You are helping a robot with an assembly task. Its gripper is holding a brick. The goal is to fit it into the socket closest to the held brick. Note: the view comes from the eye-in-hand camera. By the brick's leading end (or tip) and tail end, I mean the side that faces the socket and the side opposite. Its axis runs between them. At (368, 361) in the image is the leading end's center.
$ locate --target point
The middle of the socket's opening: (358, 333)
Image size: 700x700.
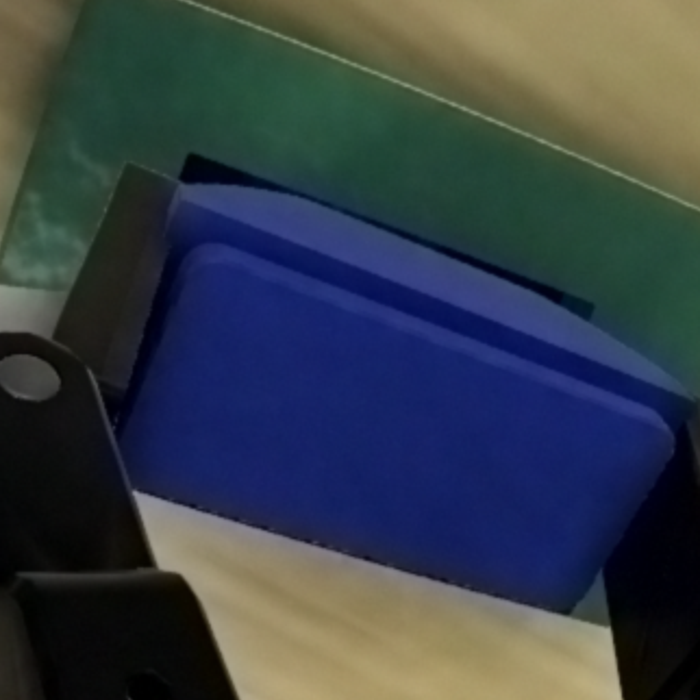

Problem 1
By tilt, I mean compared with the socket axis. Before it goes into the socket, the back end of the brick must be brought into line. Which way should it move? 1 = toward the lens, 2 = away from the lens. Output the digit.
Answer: 1

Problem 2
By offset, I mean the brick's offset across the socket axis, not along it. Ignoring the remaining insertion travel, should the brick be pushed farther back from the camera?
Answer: Yes.

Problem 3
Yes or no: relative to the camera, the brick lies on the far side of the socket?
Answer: No

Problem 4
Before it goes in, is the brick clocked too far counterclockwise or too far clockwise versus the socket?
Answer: clockwise

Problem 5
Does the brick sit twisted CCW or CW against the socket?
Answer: It sits twisted 3° CW.

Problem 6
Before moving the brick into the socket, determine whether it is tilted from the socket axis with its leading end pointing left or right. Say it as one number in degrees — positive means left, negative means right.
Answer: +1

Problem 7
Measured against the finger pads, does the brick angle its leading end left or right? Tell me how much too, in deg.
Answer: Left, 6°

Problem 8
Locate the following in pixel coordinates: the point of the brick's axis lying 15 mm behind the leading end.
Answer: (391, 417)

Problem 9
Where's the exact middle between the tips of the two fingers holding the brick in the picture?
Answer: (403, 329)

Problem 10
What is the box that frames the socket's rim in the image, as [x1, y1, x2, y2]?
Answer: [113, 151, 596, 494]

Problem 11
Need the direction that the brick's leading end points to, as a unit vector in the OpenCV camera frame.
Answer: [-0.24, -0.43, 0.87]

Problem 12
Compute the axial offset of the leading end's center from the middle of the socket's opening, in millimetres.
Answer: 25.7 mm

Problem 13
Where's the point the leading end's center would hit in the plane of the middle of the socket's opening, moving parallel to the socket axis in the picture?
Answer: (348, 307)

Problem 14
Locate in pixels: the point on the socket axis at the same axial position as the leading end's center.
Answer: (380, 391)

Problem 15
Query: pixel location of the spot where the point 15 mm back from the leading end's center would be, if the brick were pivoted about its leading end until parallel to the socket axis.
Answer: (384, 402)

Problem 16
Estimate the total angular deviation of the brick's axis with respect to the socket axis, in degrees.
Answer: 8°
